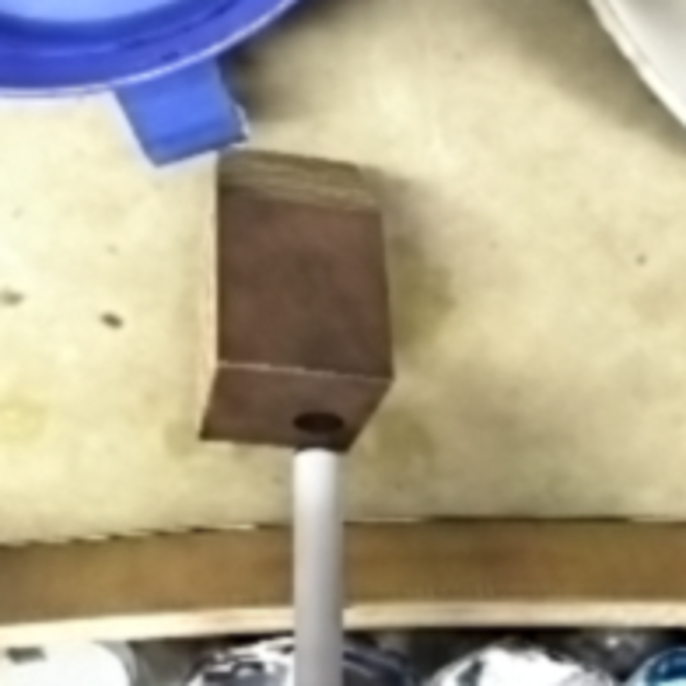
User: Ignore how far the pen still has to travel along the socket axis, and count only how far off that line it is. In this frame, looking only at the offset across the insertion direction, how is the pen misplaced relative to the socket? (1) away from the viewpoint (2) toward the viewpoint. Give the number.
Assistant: 2
